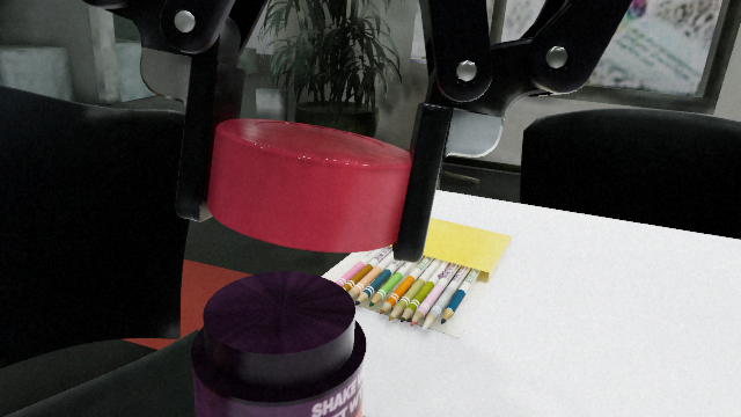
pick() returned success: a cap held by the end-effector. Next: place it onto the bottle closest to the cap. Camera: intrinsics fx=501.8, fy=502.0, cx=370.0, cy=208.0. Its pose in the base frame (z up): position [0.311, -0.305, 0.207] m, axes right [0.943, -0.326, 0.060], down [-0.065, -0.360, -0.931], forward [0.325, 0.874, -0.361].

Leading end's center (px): (307, 215)
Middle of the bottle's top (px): (281, 307)
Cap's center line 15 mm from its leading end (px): (316, 158)
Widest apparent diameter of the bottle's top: 152 px
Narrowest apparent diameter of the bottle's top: 81 px
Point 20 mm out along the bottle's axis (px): (280, 243)
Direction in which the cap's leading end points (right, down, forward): [-0.19, 0.94, 0.27]
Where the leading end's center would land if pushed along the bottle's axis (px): (305, 312)

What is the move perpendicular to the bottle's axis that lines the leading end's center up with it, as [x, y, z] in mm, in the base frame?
[-6.1, 4.3, 0.0]

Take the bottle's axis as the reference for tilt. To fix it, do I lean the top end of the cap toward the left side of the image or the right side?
Left side

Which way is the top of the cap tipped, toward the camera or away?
away

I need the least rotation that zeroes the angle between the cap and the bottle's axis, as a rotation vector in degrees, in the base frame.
[3, -9, 0]

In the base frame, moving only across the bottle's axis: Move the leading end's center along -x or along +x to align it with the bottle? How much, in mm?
6.1 mm -x

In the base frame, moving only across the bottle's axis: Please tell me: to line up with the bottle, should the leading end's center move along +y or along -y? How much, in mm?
4.3 mm +y

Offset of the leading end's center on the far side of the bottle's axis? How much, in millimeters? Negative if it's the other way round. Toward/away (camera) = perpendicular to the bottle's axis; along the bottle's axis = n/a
-3.0

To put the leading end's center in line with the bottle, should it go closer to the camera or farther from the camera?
Farther

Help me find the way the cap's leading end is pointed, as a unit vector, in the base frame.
[-0.15, -0.04, -0.99]
